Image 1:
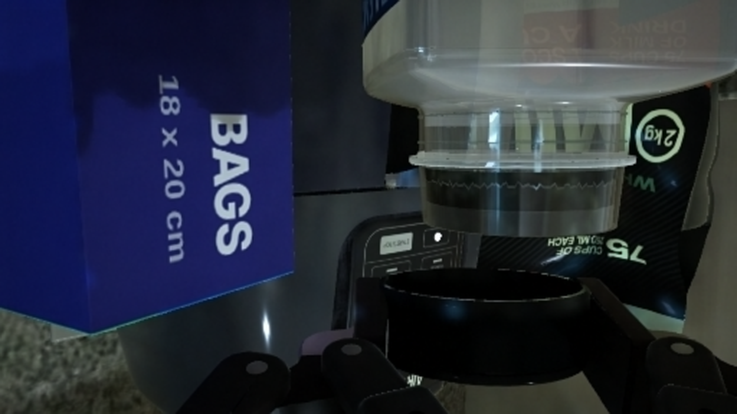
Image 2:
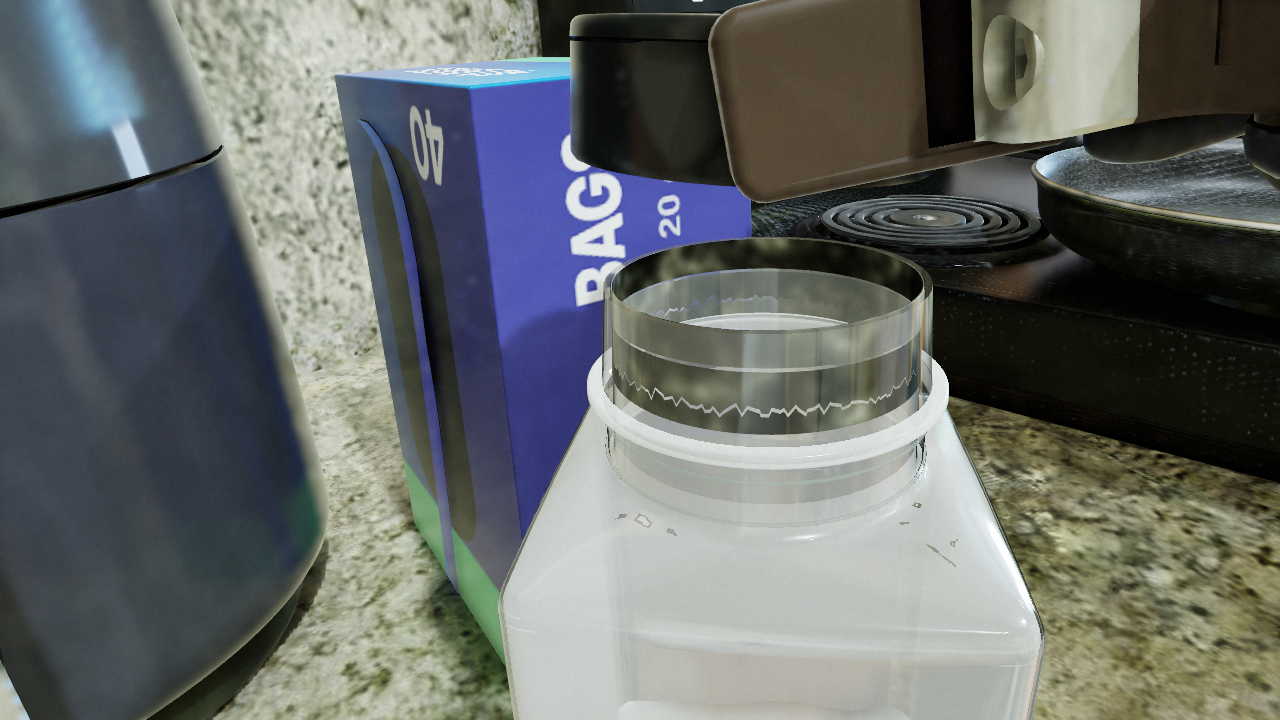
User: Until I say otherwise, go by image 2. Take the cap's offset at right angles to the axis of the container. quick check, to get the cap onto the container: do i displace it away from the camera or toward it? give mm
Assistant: toward the camera, 8.8 mm

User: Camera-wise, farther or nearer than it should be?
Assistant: Farther

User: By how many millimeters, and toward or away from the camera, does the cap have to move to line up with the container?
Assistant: 8.8 mm toward the camera.

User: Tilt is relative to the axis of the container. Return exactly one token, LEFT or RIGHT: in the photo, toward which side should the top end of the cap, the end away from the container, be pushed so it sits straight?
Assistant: LEFT

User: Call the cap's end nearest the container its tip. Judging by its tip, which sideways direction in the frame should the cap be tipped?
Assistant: Right

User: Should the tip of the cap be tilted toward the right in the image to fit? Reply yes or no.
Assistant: yes

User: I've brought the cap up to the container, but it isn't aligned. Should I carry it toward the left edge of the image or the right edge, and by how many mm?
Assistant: The right edge, 2.4 mm

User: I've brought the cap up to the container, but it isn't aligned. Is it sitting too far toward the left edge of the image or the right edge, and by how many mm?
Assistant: The left edge, 2.4 mm
